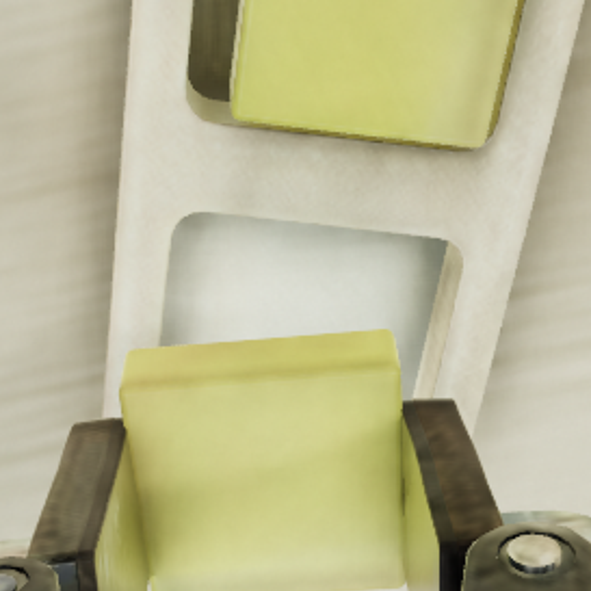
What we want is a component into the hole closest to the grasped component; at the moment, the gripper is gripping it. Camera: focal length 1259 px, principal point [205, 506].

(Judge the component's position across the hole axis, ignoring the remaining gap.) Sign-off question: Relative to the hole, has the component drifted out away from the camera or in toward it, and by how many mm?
Out away from the camera, 2.4 mm
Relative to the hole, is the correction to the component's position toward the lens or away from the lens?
Toward the lens
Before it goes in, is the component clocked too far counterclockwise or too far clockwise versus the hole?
counterclockwise
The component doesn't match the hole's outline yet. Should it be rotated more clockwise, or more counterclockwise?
It should be rotated more clockwise.
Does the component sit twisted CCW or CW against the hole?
It sits twisted 12° CCW.
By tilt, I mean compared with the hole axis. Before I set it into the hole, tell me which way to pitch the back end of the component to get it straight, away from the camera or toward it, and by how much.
Toward the camera by 2°
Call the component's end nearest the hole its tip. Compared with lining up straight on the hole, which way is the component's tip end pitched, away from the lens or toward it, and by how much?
Toward the lens, 2°
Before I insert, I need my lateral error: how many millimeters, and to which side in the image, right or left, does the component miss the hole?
5.3 mm, left
